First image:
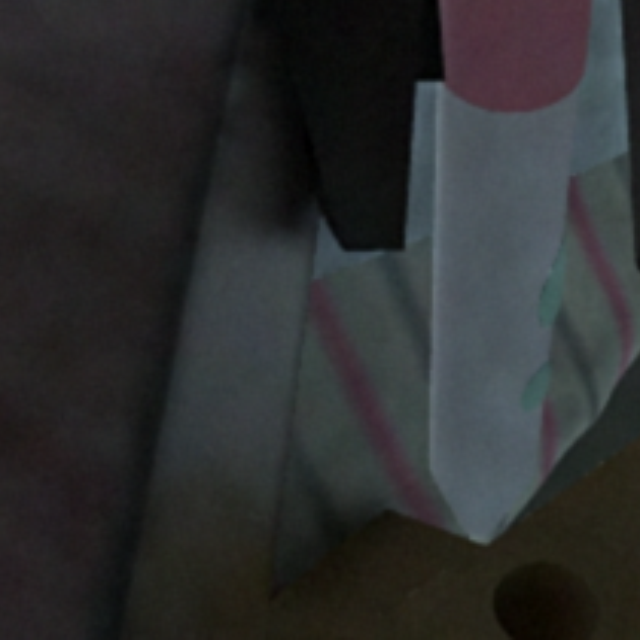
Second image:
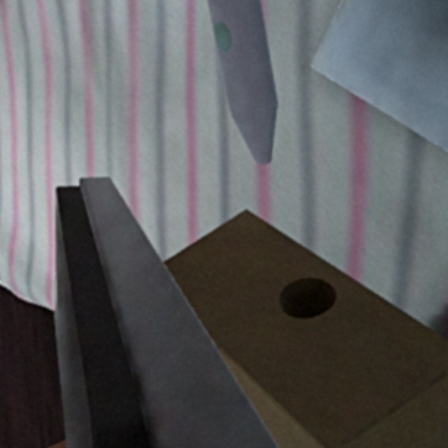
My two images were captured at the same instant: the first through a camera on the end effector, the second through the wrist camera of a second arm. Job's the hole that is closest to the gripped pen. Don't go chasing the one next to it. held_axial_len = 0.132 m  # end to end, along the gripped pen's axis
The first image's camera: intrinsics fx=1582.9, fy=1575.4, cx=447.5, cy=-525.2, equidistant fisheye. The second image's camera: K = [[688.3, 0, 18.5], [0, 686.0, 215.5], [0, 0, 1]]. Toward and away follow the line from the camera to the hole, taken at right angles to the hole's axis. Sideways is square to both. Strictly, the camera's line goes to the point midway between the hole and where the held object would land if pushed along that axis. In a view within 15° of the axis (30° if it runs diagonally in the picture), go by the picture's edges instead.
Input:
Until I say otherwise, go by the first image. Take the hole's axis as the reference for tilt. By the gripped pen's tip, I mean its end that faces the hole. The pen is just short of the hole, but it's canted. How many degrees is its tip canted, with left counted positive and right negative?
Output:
-9.0°
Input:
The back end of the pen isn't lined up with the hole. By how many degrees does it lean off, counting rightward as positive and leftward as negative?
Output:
-9.0°
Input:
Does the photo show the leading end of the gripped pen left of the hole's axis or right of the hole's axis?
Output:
left
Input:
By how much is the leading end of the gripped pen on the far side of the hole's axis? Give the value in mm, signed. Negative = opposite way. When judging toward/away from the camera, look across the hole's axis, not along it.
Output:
-8.6
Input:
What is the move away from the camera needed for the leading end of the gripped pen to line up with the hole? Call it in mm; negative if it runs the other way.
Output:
+8.6
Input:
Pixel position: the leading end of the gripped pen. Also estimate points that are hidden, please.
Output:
[478, 523]
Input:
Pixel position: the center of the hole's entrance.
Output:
[546, 607]
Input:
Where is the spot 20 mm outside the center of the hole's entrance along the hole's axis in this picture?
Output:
[593, 530]
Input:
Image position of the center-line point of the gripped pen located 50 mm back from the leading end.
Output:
[501, 184]
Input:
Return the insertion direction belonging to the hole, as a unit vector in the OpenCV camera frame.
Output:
[-0.18, 0.89, 0.42]
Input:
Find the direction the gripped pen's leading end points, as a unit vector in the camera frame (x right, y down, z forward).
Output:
[-0.02, 0.92, 0.40]
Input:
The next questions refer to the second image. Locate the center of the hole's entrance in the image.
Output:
[306, 297]
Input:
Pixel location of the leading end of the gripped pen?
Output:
[263, 161]
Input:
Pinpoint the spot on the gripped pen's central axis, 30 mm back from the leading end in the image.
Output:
[236, 17]
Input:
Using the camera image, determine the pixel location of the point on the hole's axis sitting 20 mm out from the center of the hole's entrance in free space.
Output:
[288, 227]
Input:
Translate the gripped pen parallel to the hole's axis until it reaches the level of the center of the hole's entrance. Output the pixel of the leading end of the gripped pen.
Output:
[289, 256]
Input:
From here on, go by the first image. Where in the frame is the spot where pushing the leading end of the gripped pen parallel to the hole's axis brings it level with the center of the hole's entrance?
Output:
[427, 629]
